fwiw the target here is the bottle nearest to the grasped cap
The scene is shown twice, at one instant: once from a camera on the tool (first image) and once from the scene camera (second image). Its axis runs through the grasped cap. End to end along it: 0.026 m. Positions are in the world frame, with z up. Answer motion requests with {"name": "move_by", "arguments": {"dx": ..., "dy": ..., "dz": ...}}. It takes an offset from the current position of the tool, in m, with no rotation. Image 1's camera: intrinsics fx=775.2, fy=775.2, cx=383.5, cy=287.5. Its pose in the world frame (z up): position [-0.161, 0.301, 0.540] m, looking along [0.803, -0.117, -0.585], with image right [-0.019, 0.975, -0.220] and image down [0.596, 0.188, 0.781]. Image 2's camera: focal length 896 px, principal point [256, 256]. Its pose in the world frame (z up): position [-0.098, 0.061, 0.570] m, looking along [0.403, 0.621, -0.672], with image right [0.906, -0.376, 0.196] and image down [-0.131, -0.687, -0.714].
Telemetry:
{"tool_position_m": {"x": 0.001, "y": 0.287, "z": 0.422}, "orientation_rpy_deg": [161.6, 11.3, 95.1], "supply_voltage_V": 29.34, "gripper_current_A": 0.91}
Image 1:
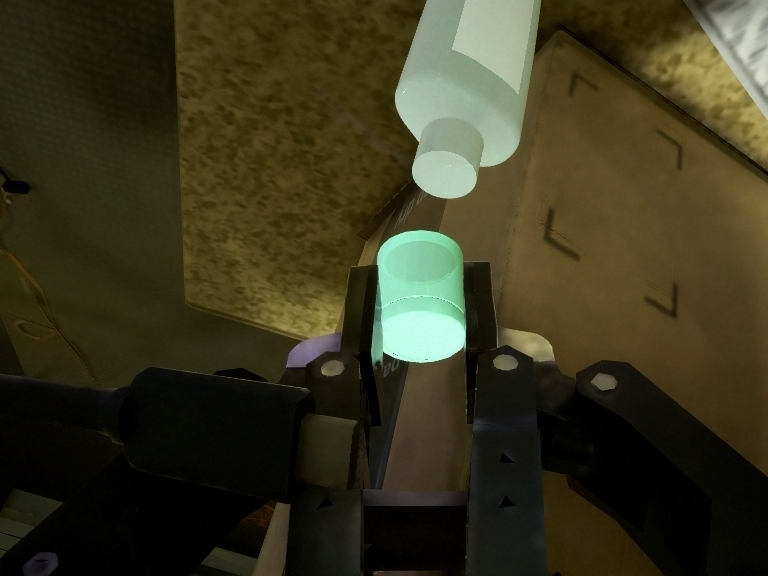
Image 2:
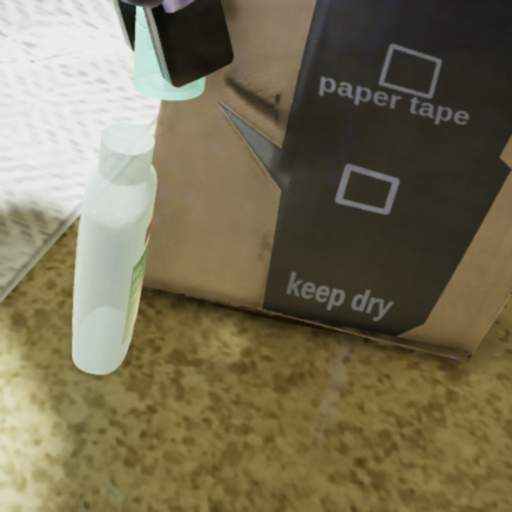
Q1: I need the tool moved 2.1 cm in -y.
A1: {"name": "move_by", "arguments": {"dx": 0.000, "dy": -0.021, "dz": 0.000}}
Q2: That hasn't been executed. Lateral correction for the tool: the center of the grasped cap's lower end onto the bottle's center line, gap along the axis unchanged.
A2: {"name": "move_by", "arguments": {"dx": -0.011, "dy": 0.002, "dz": 0.000}}
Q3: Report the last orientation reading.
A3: [161.6, 11.3, 95.1]
